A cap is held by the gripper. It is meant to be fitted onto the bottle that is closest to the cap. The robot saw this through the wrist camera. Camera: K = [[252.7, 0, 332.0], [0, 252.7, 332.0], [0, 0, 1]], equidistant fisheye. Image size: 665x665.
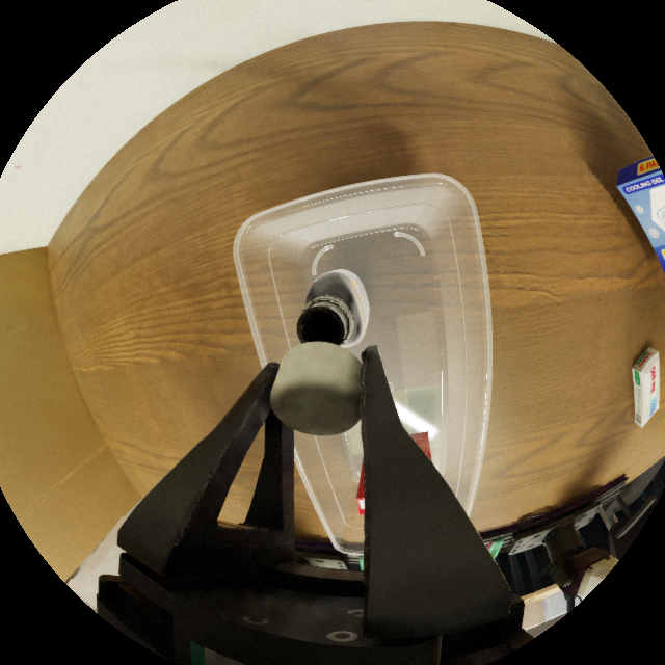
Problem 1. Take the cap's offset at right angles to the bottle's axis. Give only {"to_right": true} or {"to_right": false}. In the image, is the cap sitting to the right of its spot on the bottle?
{"to_right": true}
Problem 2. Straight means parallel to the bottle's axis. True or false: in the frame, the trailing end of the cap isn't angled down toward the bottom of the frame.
False
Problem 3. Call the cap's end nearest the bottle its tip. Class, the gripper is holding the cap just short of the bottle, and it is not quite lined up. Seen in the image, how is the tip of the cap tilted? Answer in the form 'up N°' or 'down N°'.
up 17.0°
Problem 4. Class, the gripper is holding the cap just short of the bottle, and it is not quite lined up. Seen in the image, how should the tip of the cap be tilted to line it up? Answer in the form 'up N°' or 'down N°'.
down 17.0°
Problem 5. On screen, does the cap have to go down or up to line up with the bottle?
Up
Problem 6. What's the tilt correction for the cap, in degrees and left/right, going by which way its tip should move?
5.3° right
